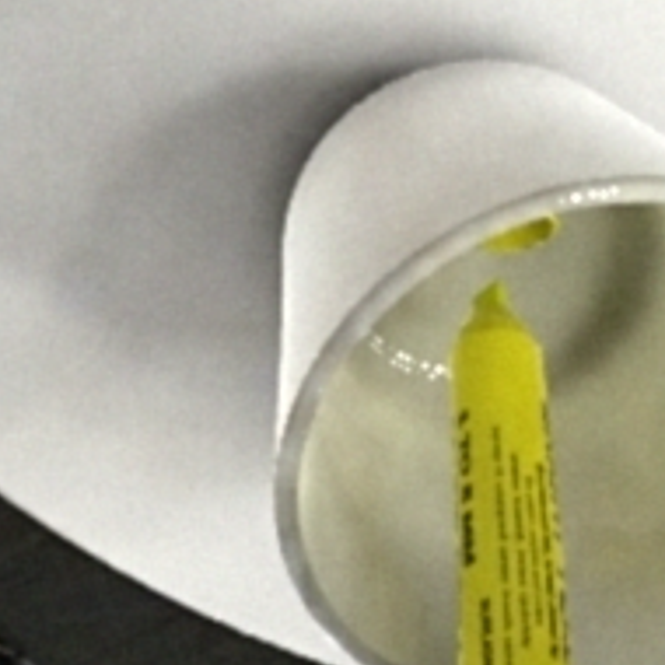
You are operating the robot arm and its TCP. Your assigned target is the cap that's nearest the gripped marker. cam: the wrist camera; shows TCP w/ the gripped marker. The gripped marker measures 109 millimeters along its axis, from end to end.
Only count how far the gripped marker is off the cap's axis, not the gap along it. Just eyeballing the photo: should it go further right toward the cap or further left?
It should go further right.

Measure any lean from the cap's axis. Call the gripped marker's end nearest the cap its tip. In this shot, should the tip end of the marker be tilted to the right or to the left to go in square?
It should be tilted to the left.

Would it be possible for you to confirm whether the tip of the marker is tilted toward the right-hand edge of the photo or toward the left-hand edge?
It is tilted toward the right-hand edge.

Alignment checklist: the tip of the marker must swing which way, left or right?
left

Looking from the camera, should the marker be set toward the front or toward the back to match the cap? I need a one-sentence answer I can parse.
It should be set toward the front.

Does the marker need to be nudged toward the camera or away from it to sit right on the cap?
Toward it

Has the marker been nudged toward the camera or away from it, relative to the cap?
Away from it

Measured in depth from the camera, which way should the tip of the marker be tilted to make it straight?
Toward the camera

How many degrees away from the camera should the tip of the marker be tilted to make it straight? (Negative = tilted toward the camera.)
-14°

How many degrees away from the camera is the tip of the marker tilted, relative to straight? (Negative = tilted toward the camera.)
14°
